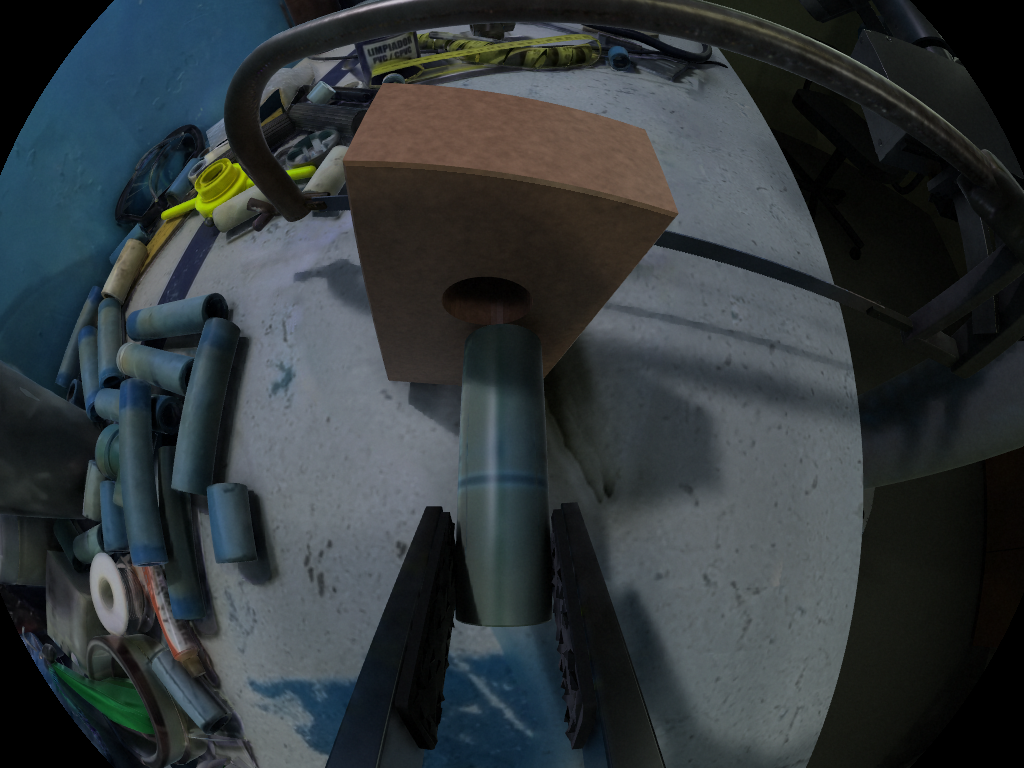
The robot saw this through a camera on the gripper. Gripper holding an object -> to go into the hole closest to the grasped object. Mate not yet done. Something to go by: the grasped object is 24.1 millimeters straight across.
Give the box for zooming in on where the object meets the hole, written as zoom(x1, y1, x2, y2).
zoom(240, 150, 720, 630)
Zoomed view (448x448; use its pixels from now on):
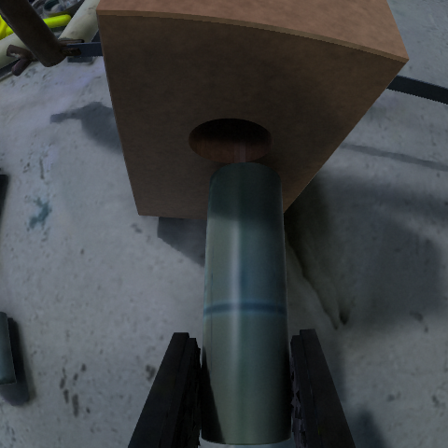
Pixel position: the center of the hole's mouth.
(230, 142)
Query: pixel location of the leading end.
(245, 182)
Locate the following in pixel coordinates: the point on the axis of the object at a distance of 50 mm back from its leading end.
(245, 333)
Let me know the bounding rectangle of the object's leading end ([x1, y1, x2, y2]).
[209, 161, 281, 200]
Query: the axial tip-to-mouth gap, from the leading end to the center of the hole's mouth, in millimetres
4 mm
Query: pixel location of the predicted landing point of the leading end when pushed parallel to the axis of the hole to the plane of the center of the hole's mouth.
(245, 171)
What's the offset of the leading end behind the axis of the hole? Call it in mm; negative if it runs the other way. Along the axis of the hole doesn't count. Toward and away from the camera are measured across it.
18
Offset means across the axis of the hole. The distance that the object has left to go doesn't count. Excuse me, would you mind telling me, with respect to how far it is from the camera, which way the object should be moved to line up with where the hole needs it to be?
Nearer the camera
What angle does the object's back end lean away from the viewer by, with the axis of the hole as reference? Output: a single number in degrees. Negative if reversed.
-8
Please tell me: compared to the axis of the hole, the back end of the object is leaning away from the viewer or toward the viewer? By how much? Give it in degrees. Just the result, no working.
toward, 8°
